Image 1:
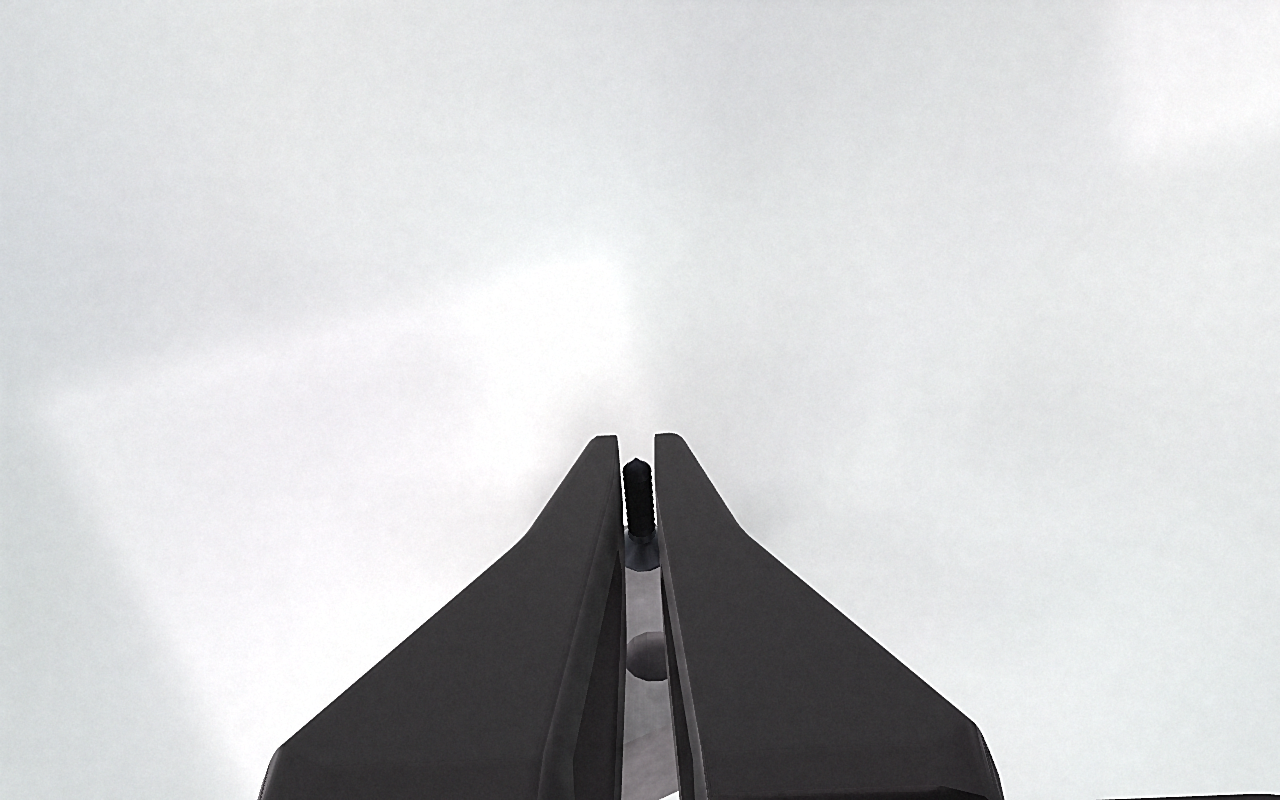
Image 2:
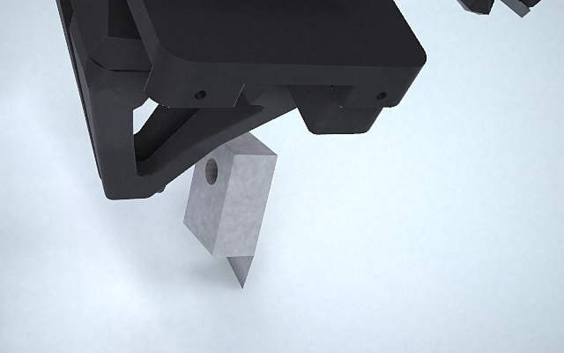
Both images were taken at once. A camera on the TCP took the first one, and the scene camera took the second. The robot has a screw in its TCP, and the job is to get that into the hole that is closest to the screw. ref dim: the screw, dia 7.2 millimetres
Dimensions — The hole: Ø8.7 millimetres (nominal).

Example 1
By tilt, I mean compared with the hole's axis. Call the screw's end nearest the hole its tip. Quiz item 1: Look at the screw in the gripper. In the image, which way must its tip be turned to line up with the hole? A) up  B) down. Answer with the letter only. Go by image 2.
A
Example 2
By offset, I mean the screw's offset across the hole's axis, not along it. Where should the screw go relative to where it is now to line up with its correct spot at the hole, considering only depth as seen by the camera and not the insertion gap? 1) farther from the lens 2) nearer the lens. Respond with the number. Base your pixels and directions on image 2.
2
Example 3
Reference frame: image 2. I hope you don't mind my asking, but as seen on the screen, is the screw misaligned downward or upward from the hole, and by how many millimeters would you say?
Downward, 3.4 mm
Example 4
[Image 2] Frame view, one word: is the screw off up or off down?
down
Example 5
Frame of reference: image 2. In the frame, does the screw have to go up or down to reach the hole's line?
It has to go up in the frame.
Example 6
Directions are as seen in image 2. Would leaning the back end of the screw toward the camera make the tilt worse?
Yes
